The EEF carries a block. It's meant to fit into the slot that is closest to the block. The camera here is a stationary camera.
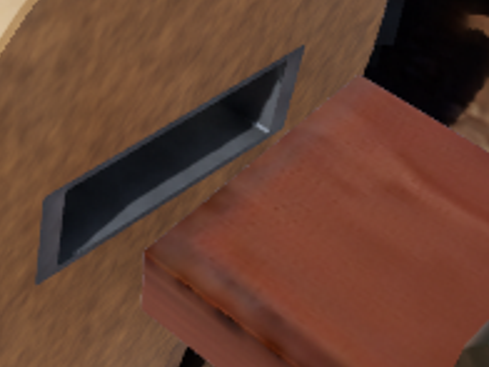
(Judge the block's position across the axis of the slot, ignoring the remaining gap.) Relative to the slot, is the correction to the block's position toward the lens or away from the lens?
Toward the lens
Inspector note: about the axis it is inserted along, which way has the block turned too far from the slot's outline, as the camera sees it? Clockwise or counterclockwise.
counterclockwise
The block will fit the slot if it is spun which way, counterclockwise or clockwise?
clockwise
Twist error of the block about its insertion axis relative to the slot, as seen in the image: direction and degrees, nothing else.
counterclockwise 9.9°
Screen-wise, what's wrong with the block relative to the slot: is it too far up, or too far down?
It's too far up on the screen.
